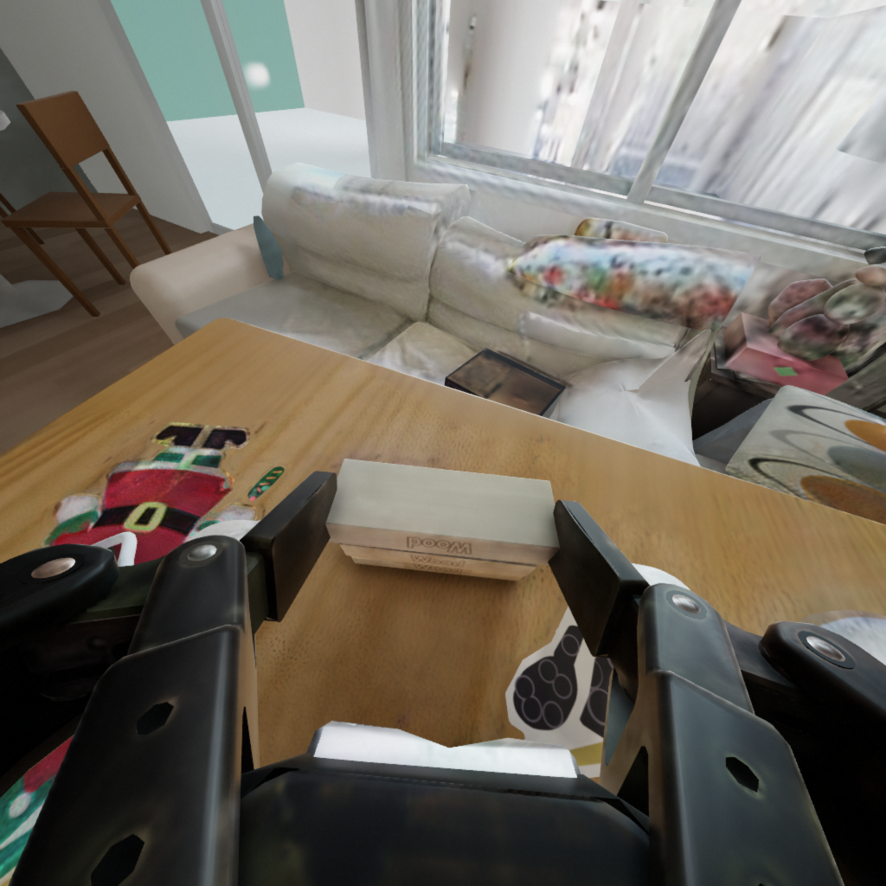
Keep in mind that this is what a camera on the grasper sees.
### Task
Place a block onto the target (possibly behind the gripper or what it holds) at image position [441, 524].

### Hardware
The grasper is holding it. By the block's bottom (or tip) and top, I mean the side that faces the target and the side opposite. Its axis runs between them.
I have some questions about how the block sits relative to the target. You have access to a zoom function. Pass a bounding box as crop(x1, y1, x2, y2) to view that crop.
crop(200, 320, 580, 700)
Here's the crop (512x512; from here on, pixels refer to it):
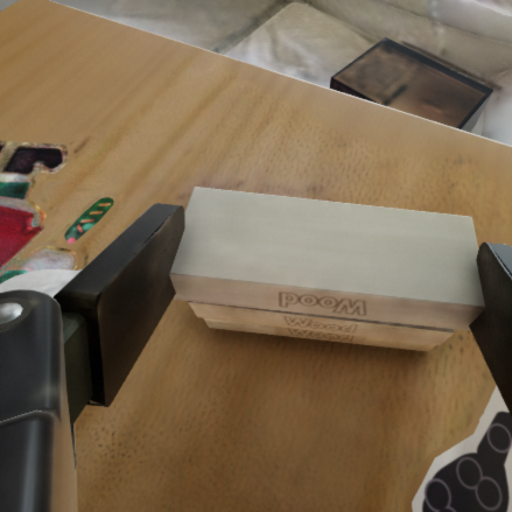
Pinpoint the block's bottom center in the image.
[325, 269]
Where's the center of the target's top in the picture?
[325, 275]
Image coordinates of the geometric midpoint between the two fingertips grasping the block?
[328, 242]
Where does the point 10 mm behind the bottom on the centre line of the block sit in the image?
[328, 251]
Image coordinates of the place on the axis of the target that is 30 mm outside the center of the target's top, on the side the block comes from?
[334, 227]
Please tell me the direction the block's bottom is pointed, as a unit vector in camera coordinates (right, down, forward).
[-0.08, 0.66, 0.75]
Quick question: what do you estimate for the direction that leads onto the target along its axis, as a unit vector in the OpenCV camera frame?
[-0.07, 0.60, 0.80]
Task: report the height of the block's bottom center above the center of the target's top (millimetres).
10.0 mm
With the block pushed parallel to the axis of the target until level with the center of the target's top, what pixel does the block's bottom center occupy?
[323, 283]
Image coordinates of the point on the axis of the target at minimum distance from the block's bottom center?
[327, 262]
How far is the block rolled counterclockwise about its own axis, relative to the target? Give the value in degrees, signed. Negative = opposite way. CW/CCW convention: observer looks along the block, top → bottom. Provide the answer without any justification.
1
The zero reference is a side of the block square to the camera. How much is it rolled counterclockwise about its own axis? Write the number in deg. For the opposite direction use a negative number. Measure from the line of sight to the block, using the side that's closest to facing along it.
4
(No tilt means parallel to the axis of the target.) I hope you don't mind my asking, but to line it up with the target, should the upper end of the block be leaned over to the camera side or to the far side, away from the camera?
Camera side
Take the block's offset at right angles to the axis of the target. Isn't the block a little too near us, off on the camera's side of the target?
Yes
